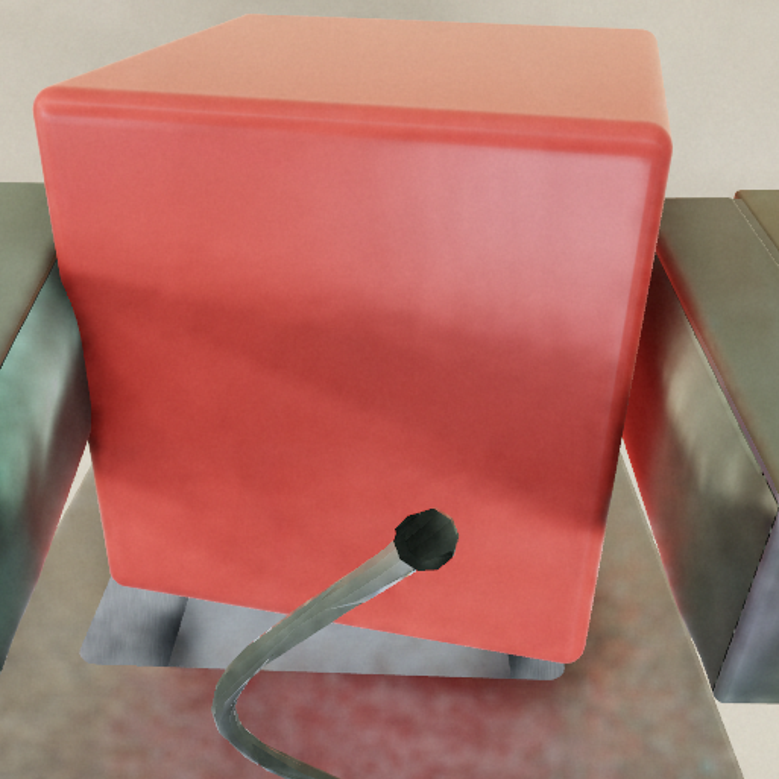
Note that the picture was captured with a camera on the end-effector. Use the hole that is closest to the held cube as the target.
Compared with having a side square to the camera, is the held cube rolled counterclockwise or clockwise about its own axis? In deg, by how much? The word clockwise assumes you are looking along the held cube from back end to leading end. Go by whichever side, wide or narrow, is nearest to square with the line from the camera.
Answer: Clockwise, 12°
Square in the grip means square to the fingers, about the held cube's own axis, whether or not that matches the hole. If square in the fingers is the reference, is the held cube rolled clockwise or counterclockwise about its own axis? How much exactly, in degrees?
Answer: Clockwise, 13°
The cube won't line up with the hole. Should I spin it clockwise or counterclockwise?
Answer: Spin it 11° counterclockwise.
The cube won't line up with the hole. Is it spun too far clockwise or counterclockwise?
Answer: It's spun 11° too far clockwise.
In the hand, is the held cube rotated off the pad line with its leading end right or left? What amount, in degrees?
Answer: 0°
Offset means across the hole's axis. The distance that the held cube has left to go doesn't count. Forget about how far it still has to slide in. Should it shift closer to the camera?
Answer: No
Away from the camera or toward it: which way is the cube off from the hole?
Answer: toward
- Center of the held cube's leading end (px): (384, 498)
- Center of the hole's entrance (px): (333, 528)
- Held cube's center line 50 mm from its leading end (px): (394, 53)
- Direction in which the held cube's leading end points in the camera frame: [0.00, 0.85, 0.53]
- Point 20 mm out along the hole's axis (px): (331, 386)
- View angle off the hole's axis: 55°
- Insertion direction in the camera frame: [0.00, 0.85, 0.53]
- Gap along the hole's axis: 0.60 cm
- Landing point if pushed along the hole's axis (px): (383, 538)
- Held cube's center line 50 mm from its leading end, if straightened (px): (392, 52)
